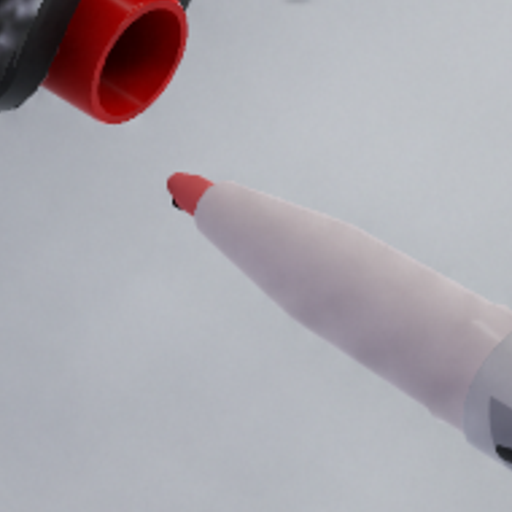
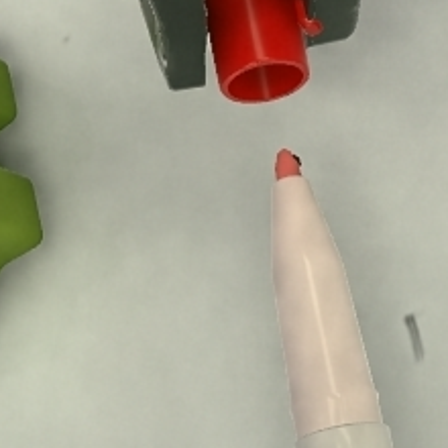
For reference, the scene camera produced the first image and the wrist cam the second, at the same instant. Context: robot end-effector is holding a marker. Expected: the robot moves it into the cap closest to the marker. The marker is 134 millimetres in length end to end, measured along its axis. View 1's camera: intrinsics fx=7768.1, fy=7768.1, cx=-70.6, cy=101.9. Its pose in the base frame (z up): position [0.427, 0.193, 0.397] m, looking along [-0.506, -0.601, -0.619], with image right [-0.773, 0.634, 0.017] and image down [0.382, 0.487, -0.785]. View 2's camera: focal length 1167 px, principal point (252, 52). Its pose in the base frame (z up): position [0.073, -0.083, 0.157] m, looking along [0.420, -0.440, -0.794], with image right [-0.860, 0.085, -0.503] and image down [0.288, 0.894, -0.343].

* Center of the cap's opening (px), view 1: (139, 62)
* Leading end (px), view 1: (170, 180)
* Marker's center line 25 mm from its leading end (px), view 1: (426, 336)
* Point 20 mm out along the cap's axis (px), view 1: (342, 189)
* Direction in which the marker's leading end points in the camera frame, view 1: [-0.71, -0.44, 0.55]
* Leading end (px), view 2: (284, 150)
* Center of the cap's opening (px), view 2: (265, 82)
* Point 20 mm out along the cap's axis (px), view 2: (300, 248)
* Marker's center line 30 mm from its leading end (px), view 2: (336, 408)
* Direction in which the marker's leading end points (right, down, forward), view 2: [-0.17, -0.86, 0.49]
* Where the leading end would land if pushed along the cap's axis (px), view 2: (274, 106)
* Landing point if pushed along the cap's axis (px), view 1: (113, 143)
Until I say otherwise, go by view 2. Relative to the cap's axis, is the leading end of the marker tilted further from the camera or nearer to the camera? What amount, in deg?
Further, 1°
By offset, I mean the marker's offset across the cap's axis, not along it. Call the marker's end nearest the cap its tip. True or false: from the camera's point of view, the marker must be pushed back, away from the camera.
False
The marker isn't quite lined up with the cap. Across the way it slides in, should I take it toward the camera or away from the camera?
toward
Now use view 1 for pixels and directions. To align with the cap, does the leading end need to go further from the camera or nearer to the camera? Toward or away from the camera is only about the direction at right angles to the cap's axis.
Nearer
